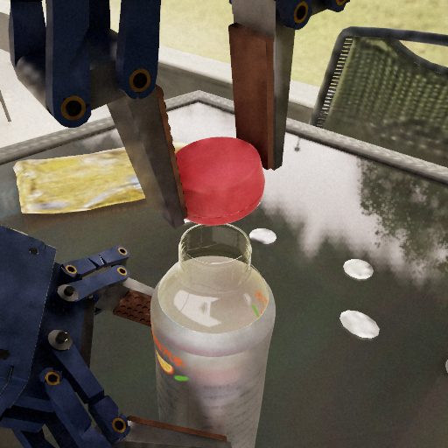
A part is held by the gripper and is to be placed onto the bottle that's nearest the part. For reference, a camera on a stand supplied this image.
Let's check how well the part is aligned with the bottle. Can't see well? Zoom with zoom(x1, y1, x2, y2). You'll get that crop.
zoom(110, 130, 260, 280)
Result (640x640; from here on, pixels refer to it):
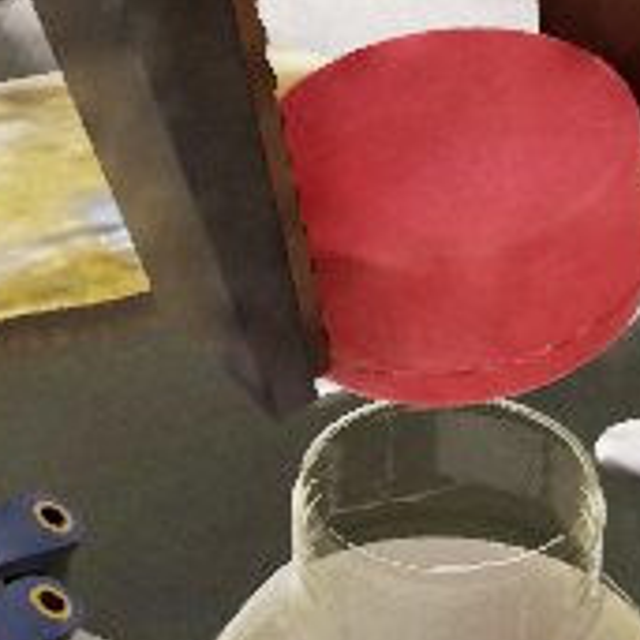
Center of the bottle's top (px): (449, 475)
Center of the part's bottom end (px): (463, 281)
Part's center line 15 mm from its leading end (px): (442, 156)
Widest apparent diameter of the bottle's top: 296 px
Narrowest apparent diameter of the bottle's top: 177 px
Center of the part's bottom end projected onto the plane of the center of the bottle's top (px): (457, 432)

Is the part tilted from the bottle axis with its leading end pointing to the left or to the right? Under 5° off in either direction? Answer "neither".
Right

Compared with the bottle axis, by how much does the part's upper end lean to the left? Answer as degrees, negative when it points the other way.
9

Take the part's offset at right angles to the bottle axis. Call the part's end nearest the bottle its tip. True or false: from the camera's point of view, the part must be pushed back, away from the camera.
False

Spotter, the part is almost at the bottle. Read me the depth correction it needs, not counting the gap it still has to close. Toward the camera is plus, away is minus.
+7.5 mm

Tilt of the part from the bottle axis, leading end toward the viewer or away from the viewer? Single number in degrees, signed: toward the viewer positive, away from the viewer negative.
-9

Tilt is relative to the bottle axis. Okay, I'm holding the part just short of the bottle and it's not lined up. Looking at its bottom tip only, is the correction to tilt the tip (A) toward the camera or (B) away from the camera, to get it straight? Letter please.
A
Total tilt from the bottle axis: 13°
